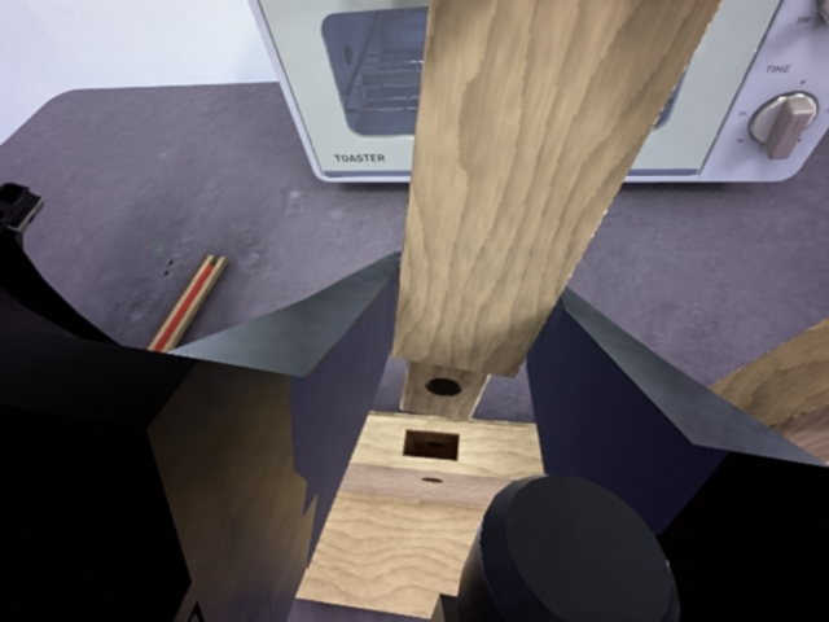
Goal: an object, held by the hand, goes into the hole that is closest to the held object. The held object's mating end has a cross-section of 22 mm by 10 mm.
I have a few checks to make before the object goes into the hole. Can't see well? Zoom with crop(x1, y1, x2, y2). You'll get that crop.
crop(260, 250, 580, 570)
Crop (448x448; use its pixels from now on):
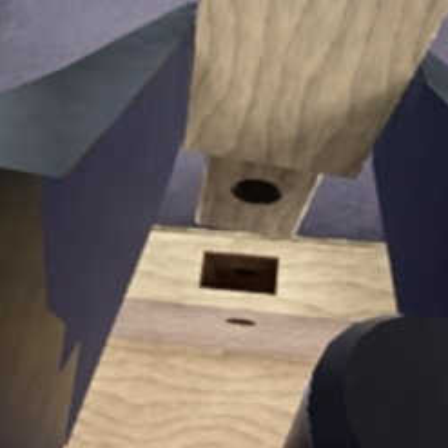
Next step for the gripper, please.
Swing the object's tail end 13.6° to the left, pivoting on its lower end. Shift the object 5.8 mm to the left and 7.9 mm away from the viewer. Then slide it straight in.
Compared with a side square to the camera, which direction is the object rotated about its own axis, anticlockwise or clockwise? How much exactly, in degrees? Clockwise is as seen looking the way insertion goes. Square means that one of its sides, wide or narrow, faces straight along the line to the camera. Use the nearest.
Anticlockwise, 9.1°
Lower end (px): x=245, y=213
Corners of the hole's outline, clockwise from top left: x=204, y=251, x=278, y=257, x=275, y=294, x=199, y=287
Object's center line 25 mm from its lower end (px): x=263, y=155
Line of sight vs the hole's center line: 18.4°
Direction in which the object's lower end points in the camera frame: [-0.10, 0.61, 0.79]
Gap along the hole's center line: 60.9 mm
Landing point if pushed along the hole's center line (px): x=264, y=291
